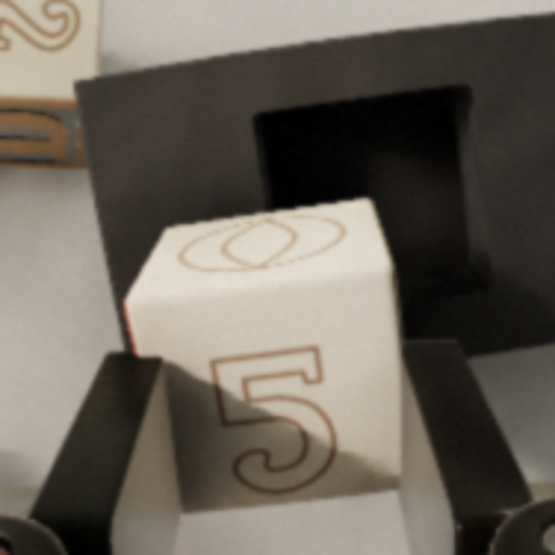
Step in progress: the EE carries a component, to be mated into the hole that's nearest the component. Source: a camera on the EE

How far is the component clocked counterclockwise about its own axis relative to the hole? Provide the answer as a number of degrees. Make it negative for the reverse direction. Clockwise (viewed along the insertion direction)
0
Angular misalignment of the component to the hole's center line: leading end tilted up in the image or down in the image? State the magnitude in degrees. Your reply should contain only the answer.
up, 4°
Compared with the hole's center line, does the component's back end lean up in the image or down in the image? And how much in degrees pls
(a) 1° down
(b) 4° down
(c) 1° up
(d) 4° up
b
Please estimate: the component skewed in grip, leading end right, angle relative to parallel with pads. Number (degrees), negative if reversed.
1
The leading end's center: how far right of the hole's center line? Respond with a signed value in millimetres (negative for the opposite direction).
-13.9
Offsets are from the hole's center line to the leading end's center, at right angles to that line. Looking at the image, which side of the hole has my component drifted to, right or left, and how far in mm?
Left, 13.9 mm
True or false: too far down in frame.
True
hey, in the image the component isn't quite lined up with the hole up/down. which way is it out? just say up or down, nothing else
down
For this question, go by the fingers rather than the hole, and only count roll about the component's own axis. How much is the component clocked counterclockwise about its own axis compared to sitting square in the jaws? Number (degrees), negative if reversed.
6
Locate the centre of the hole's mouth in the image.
(376, 204)
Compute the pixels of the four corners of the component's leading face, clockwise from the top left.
(164, 226), (373, 195), (395, 380), (202, 405)
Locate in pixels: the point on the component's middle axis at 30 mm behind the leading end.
(276, 402)
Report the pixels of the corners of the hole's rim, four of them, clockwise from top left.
(251, 113), (471, 83), (493, 290), (283, 320)
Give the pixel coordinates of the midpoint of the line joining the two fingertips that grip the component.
(284, 424)
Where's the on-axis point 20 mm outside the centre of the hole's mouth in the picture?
(391, 231)
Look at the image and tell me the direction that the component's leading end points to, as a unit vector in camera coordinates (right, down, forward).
[0.03, -0.29, 0.96]
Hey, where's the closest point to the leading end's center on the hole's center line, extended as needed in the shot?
(378, 208)
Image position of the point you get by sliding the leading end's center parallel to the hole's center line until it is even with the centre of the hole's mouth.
(284, 300)
